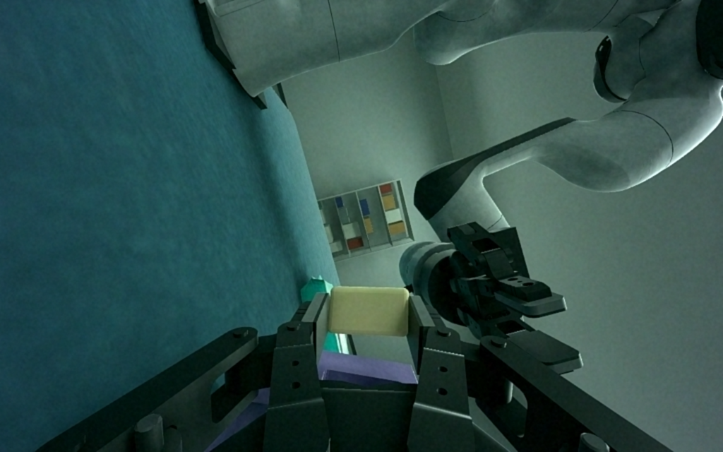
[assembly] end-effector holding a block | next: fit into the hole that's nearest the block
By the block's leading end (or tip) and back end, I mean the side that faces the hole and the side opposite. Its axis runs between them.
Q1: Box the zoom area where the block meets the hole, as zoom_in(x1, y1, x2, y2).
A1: zoom_in(260, 260, 420, 420)
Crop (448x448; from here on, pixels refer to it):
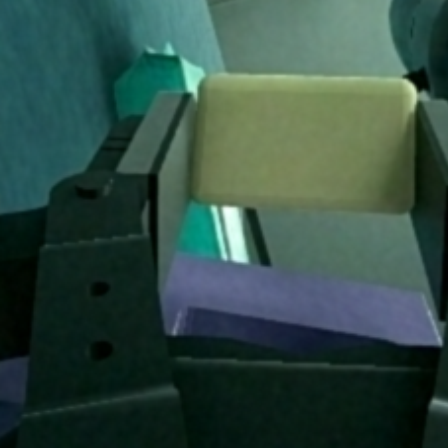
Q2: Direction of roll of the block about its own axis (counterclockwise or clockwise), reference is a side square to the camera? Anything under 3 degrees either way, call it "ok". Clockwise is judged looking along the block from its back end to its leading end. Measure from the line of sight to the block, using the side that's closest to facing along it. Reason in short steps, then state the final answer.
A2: Across its leading end, its midline runs from (196,200) to (411,210)
Square to the camera, that would run from (194,202) to (410,208)
So it's rolled about 6° clockwise
=> Clockwise
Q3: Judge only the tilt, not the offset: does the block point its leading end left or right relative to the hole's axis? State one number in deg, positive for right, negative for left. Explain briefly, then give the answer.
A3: Leading end at (301,205)
20 mm back along its center line: (303,99)
If it were straight, that would be at (318,103)
The difference has a component of 15.6 px left
At about 5.07 px/mm, that's 15.6 / 5.07 = 3.1 mm
Its back end leans asin(3.1 / 20) = 9° that way, so its leading end points right
=> 9
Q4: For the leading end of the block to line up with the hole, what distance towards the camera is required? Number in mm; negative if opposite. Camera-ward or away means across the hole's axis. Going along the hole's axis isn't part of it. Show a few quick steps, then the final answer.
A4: Leading end at (301,205), hole at (290,346)
Gap along the axis ≈ 26.8 mm
Pushed straight in, it lands at (279,344)
Its miss has a component of 0.8 px closer to the camera
Scale that way ≈ 2.75 px/mm
Offset = 0.8 / 2.75 = 0.3 mm
=> -0.3
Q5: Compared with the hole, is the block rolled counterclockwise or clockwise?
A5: Clockwise
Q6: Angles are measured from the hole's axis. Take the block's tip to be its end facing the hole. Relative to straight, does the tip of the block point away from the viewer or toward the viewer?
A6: toward
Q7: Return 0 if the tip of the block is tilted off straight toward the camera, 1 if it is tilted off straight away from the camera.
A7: 0
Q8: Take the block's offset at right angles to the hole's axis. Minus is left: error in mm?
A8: -2.2 mm
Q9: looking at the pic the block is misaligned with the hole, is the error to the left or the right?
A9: to the left
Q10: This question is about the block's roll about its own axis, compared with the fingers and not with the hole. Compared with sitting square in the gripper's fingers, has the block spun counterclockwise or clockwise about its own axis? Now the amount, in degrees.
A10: Clockwise, 6 degrees
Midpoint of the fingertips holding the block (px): (300,153)
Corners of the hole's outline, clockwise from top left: (181,304), (399,341), (414,393), (168,351)
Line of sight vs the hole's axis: 63 degrees
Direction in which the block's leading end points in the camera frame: [-0.02, 0.98, -0.21]
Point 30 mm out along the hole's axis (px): (315,190)
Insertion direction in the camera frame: [-0.16, 0.99, -0.04]
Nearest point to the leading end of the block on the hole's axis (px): (313,207)
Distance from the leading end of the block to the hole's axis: 2.2 mm
